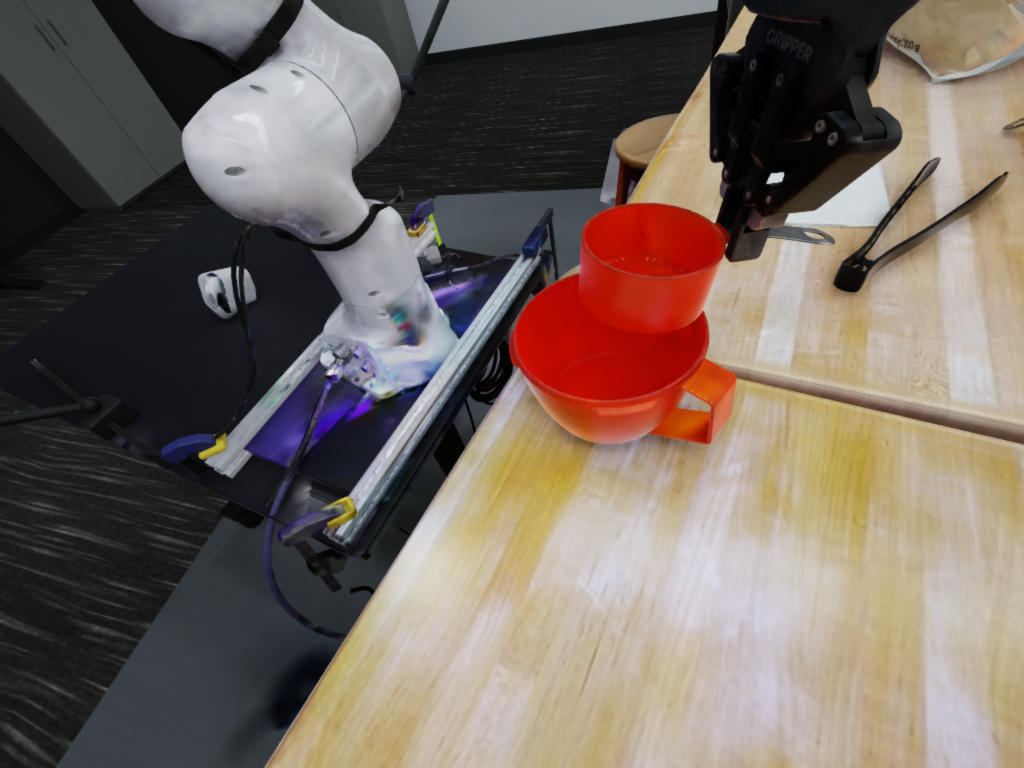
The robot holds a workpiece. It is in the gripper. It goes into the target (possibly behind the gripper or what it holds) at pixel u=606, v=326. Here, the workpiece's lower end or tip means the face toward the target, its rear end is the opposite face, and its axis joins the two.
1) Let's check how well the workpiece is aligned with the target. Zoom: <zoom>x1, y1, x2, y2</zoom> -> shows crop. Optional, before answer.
<zoom>490, 110, 890, 510</zoom>
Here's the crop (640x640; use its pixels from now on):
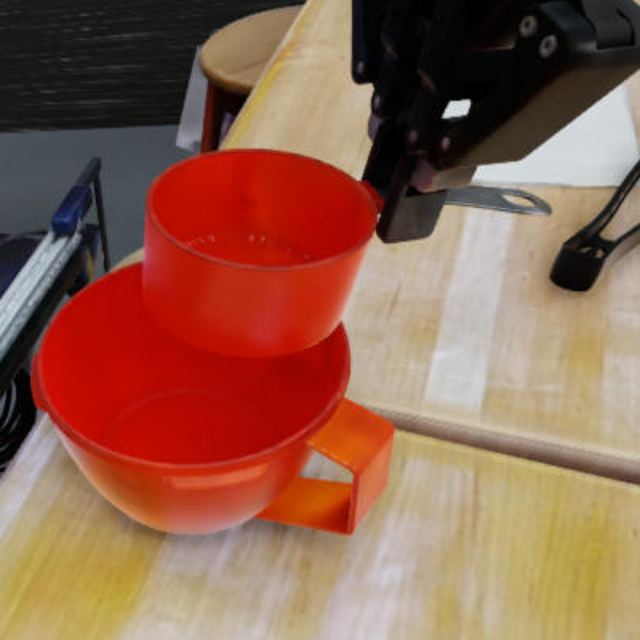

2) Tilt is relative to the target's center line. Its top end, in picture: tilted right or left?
right

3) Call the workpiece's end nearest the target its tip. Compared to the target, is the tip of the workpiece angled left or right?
Left.

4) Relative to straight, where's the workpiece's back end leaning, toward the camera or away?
It's leaning away from the camera.

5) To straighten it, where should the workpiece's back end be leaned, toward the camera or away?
It should be leaned toward the camera.

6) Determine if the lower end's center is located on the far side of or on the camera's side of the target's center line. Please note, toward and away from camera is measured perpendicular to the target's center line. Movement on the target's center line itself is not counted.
far side

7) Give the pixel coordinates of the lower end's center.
(240,293)

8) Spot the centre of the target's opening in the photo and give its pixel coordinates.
(186,346)

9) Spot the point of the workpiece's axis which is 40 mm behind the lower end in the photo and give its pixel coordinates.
(257,212)

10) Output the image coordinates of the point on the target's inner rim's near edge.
(181,464)

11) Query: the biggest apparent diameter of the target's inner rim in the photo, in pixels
303 px

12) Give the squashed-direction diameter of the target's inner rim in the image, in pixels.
208 px

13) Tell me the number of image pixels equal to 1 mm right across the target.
2.3

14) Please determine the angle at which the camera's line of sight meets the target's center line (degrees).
46.3°

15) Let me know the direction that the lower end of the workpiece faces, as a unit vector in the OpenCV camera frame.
[0.05, 0.66, 0.75]

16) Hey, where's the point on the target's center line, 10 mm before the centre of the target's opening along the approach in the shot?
(186,330)

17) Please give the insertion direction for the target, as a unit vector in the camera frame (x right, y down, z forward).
[0.17, 0.63, 0.75]

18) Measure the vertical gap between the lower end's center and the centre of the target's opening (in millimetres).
17 mm

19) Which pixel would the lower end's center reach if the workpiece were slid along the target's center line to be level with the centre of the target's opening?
(239,322)

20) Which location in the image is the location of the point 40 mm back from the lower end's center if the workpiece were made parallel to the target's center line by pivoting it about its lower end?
(244,215)

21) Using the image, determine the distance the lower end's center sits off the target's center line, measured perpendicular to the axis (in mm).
28 mm
